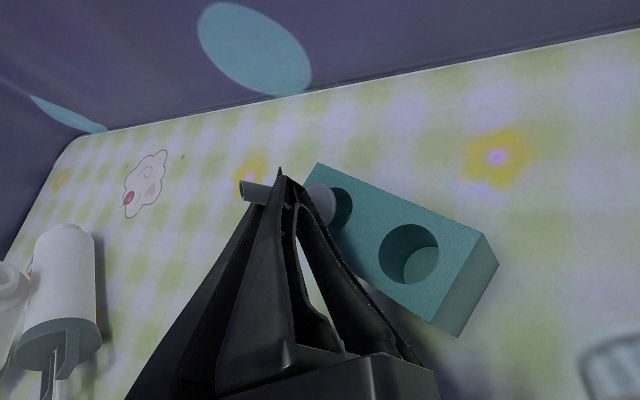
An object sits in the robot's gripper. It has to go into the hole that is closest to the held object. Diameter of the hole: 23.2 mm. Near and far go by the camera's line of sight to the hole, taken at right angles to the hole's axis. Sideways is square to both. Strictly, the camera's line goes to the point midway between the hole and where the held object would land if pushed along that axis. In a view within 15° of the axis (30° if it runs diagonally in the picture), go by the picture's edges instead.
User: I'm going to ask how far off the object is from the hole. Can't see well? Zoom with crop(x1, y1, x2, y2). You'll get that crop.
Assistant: crop(200, 60, 420, 280)
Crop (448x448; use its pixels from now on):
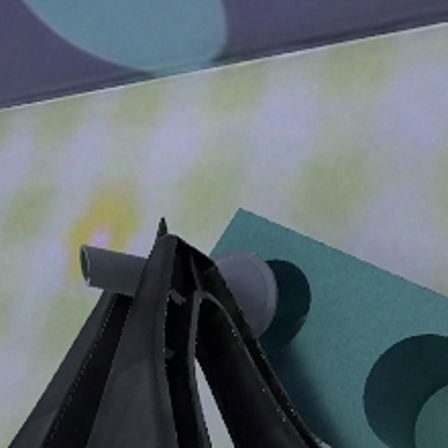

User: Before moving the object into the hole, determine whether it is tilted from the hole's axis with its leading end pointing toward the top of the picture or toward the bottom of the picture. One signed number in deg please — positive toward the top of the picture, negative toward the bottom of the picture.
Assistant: 13

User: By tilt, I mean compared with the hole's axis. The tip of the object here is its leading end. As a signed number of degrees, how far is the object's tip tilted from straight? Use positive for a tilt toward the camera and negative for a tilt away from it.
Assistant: -11°

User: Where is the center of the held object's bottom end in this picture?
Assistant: (235,298)

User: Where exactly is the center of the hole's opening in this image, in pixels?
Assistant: (263,306)

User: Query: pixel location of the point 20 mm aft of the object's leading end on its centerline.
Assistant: (179,285)

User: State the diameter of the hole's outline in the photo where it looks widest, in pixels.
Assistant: 105

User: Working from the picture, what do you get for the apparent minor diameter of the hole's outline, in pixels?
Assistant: 82

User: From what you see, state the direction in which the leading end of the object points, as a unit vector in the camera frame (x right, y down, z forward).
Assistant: [0.51, 0.13, 0.85]

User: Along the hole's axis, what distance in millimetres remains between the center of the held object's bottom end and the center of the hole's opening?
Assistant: 10.2 mm

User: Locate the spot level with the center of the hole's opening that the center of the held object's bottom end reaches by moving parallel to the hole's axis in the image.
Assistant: (259,316)

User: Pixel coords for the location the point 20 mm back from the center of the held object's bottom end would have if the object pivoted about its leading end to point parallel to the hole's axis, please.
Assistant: (179,256)
